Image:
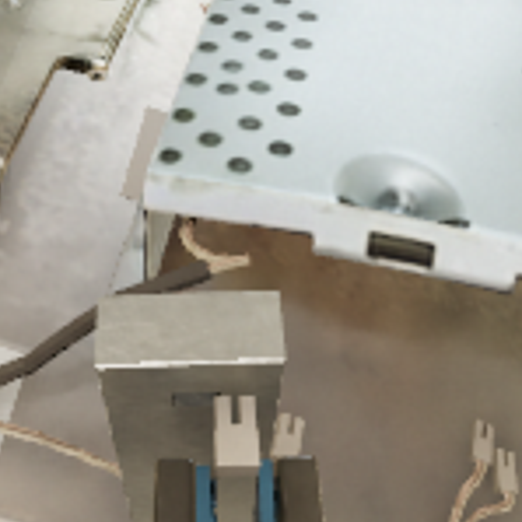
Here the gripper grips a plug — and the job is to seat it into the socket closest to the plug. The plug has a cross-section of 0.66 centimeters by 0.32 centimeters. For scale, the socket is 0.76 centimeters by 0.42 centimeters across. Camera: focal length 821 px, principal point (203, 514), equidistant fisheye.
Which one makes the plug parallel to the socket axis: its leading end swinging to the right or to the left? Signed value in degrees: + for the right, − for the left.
-1
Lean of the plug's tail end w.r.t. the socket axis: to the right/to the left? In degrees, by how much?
1° left
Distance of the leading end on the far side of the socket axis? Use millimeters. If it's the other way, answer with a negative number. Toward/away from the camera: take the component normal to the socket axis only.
0
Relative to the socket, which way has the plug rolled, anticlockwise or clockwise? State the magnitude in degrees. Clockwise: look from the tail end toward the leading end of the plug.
Can't tell exactly from this view: probably between 4° clockwise and 35° anticlockwise. A closer look or another angle would help.
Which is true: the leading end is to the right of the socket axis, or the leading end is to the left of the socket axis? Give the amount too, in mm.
6 mm right
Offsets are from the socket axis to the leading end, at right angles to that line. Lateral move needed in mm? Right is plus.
-6 mm
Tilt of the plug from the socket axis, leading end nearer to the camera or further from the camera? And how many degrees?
7° further
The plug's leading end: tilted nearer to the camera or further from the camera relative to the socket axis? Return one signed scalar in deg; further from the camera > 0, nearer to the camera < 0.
7
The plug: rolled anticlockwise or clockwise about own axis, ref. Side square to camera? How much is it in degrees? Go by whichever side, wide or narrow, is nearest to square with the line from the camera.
Can't tell exactly from this view: somewhere between 8° clockwise and 31° anticlockwise. I'd look again from closer, or from another side.
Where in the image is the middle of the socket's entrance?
(196, 399)
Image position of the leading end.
(234, 401)
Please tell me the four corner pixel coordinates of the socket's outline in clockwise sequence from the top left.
(172, 393), (220, 392), (220, 405), (173, 406)
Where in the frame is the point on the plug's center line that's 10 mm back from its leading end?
(237, 453)
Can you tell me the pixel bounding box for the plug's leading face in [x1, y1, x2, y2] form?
[214, 394, 254, 407]
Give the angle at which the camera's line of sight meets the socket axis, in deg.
60
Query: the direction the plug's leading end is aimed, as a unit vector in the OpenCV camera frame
[-0.02, -0.87, 0.49]
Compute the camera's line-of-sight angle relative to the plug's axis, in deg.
53
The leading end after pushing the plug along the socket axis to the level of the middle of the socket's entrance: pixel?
(234, 397)
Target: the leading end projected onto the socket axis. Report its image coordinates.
(196, 403)
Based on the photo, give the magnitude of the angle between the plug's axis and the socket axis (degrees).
8
